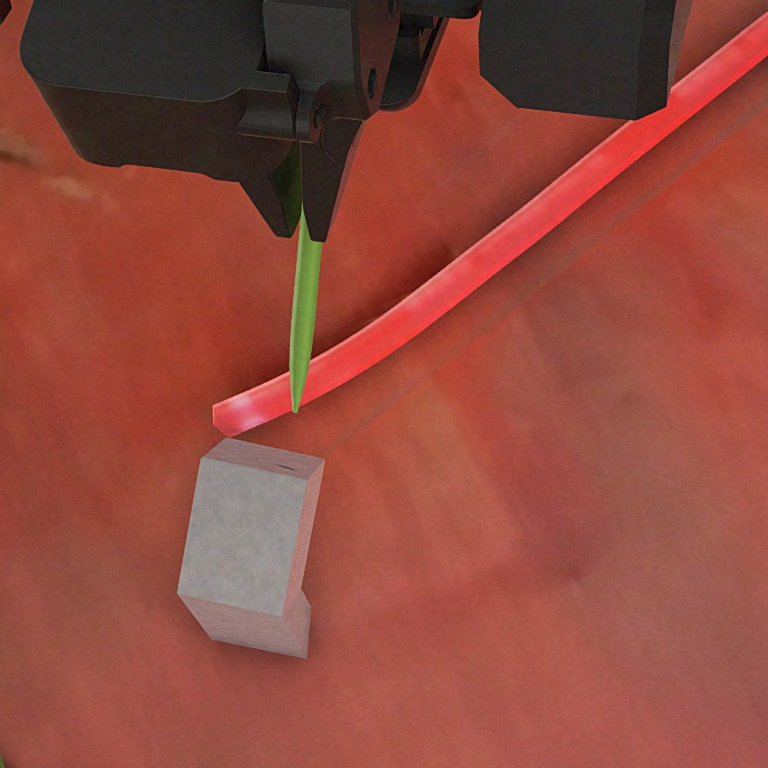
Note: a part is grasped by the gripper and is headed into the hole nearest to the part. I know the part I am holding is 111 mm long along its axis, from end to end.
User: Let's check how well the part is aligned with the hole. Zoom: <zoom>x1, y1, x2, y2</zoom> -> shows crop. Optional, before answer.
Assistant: <zoom>210, 290, 410, 490</zoom>
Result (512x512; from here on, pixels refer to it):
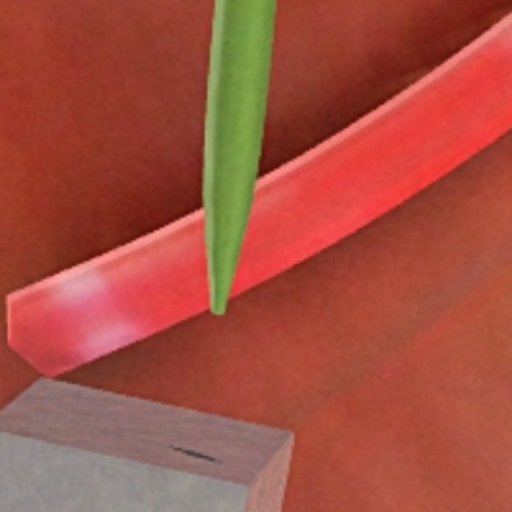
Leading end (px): (217, 315)
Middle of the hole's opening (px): (196, 454)
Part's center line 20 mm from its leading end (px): (234, 127)
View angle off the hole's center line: 77°
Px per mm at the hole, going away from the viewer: 2.2
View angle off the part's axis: 77°
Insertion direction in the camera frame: [-0.19, 0.97, 0.18]
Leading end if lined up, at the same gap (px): (223, 311)

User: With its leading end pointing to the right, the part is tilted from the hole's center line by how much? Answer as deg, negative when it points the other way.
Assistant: 5

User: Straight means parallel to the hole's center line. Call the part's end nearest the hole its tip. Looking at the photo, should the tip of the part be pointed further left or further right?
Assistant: It should be pointed further left.

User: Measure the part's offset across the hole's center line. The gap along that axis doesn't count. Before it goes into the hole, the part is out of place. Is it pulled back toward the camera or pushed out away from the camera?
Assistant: Pulled back
